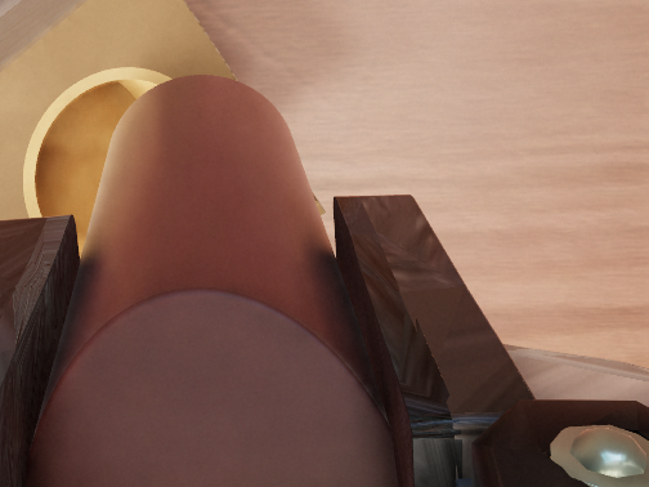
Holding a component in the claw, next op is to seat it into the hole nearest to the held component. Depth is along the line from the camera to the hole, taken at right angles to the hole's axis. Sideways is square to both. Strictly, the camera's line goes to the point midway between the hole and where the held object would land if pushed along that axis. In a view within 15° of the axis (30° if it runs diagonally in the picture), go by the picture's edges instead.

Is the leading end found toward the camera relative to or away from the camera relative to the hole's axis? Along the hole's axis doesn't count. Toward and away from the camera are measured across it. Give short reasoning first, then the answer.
Leading end at (201, 165), hole at (126, 174)
Gap along the axis ≈ 12.3 mm
Pushed straight in, it lands at (164, 152)
Its miss has a component of 28.2 px away from the camera
Scale that way ≈ 5.82 px/mm
Offset = 28.2 / 5.82 = 4.8 mm
Answer: away
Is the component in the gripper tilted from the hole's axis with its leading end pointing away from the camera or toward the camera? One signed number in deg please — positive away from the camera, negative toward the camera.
21
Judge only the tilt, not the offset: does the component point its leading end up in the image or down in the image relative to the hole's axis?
up
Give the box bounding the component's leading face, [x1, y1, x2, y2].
[107, 74, 296, 252]
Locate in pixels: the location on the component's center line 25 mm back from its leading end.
(205, 238)
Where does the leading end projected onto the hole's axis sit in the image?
(160, 189)
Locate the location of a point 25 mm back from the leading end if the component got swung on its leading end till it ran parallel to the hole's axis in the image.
(300, 200)
